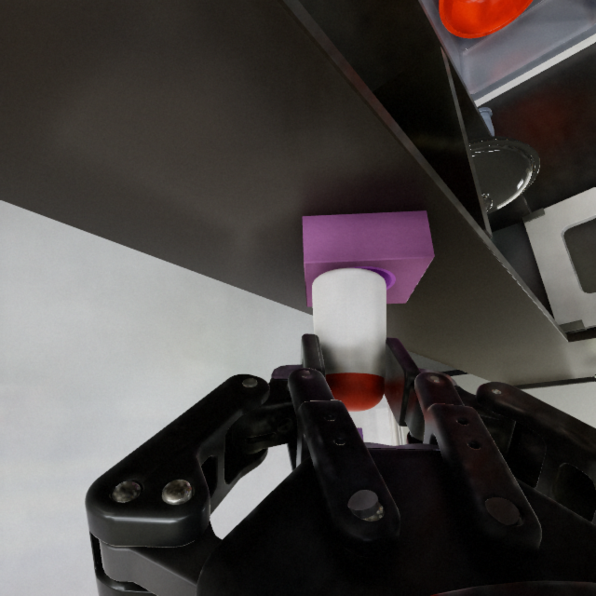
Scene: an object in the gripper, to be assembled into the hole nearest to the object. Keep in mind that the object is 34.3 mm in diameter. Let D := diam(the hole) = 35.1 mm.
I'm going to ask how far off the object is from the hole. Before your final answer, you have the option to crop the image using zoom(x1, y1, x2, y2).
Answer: zoom(230, 180, 520, 470)
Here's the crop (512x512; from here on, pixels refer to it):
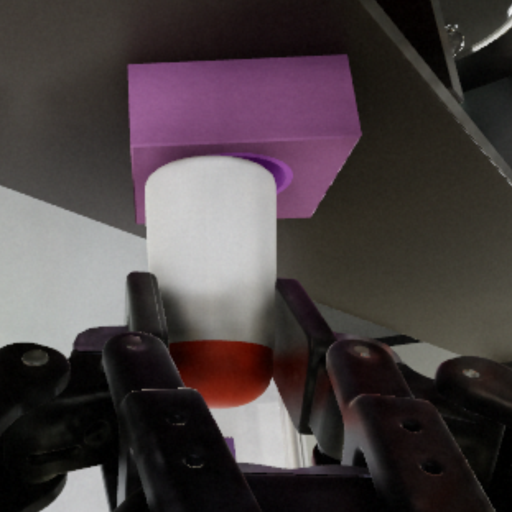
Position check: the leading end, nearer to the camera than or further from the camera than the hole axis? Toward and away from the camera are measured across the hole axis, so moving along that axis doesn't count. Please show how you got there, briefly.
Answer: Leading end at [209, 180], hole at [222, 183]
Gap along the axis ≈ 3.5 mm
Pushed straight in, it lands at [208, 169]
Its miss has a component of 15.8 px nearer to the camera
Scale that way ≈ 1.48 px/mm
Offset = 15.8 / 1.48 = 10.7 mm
Answer: Nearer
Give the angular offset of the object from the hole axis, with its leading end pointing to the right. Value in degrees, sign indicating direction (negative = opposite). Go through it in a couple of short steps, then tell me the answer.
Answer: Leading end at [209, 180]
50 mm back along its center line: [213, 370]
If it were straight, that would be at [224, 370]
The difference has a component of 11.1 px to the left
At about 4.21 px/mm, that's 11.1 / 4.21 = 2.6 mm
Its back end leans asin(2.6 / 50) = 3° that way, so its leading end points to the right
Answer: 3
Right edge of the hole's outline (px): [285, 178]
